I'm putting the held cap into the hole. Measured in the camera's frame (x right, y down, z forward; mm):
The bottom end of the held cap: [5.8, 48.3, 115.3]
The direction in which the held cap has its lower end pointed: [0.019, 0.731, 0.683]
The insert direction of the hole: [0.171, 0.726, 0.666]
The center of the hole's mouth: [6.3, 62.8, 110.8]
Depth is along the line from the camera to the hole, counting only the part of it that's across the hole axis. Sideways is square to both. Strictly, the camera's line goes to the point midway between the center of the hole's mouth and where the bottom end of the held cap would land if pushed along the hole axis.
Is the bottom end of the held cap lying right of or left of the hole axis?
Right

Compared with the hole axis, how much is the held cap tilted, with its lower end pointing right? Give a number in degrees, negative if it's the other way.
-8

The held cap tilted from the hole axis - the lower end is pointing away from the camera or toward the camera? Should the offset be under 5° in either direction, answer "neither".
neither

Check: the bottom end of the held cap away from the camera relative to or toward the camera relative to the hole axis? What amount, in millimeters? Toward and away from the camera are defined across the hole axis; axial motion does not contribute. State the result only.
Away, 12.3 mm
